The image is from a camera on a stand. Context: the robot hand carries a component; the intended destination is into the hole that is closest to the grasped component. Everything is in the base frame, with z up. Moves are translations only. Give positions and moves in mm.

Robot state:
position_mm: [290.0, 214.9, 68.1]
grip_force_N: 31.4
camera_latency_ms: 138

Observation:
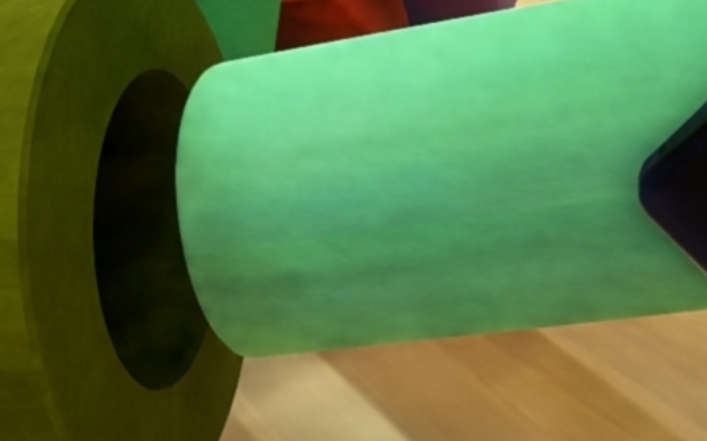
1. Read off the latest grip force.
31.4 N

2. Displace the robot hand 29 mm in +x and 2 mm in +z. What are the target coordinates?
[319.0, 214.9, 70.1]
